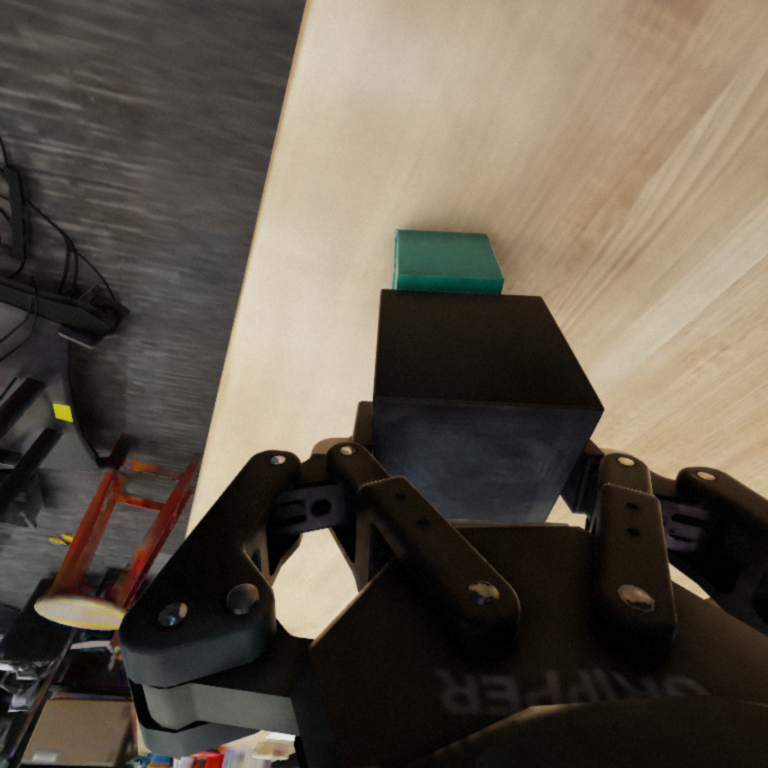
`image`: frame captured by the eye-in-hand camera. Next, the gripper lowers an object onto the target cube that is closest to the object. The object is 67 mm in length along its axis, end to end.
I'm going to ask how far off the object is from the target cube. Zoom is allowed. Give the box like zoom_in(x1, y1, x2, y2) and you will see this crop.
zoom_in(230, 190, 580, 540)
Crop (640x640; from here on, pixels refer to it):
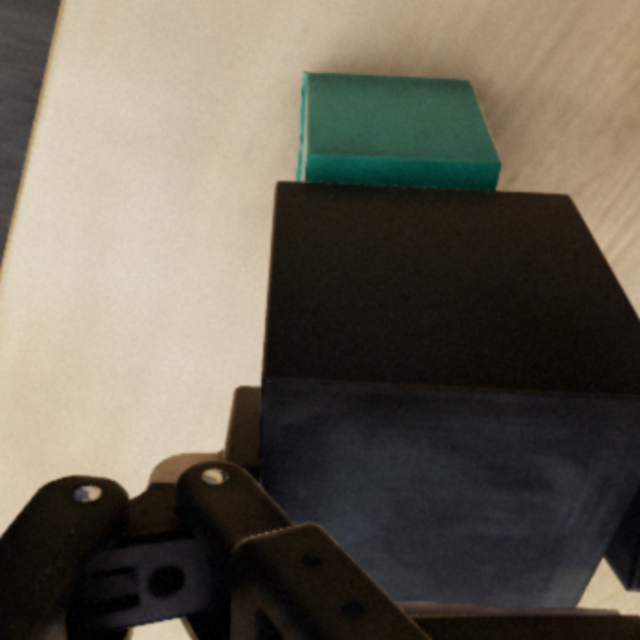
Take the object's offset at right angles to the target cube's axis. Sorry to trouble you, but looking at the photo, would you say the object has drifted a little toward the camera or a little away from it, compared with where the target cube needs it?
away
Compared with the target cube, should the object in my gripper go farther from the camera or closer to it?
It should go closer to the camera.
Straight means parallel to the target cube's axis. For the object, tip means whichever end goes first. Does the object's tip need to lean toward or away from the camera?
It needs to lean toward the camera.
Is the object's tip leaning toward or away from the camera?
It's leaning away from the camera.
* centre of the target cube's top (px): (391, 243)
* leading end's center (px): (401, 305)
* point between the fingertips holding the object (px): (410, 418)
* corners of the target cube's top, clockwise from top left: (305, 152), (505, 162), (463, 319), (295, 311)
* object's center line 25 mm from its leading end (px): (412, 371)
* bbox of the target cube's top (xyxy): [295, 152, 505, 319]
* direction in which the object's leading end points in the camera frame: [0.03, -0.64, 0.77]
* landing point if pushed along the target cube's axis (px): (399, 291)
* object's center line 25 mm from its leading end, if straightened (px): (411, 375)
